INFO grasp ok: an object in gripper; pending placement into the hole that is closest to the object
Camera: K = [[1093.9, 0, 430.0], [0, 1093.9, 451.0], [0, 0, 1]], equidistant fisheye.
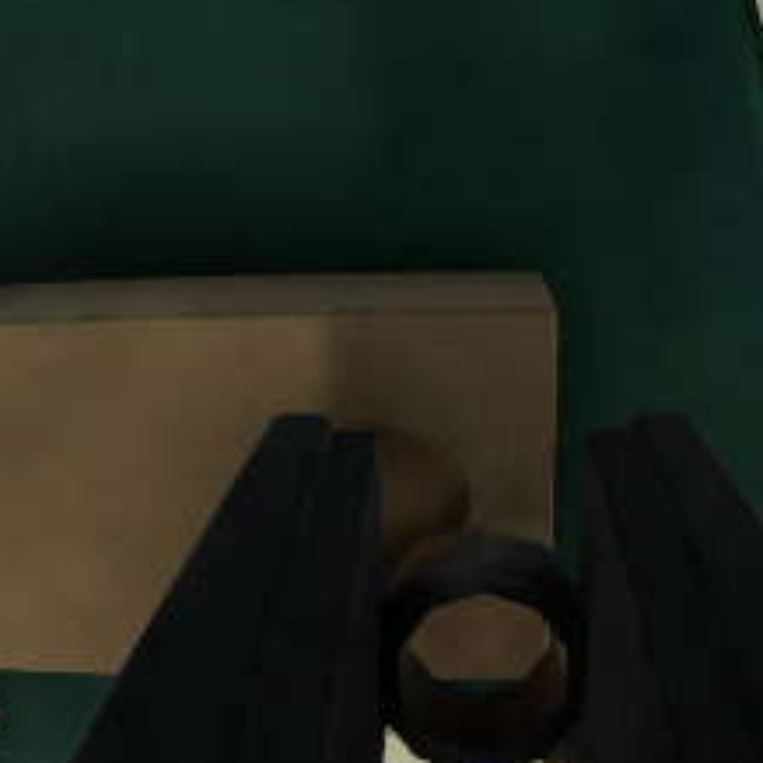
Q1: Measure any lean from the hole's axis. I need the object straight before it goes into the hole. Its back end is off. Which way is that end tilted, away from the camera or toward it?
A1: Toward the camera.
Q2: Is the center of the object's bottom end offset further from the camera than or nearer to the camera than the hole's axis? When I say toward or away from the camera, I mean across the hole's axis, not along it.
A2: Further
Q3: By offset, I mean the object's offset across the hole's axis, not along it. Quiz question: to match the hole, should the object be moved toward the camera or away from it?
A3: Toward it
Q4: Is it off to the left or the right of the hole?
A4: right
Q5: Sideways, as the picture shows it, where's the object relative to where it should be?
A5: Too far right
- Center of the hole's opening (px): (369, 517)
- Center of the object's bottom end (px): (480, 622)
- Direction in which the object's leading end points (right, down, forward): [0.03, -0.17, 0.98]
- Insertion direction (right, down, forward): [0.01, -0.33, 0.94]
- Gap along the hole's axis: 12 mm
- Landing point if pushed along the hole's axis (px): (475, 554)
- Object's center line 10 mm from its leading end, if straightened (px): (484, 694)
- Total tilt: 9°
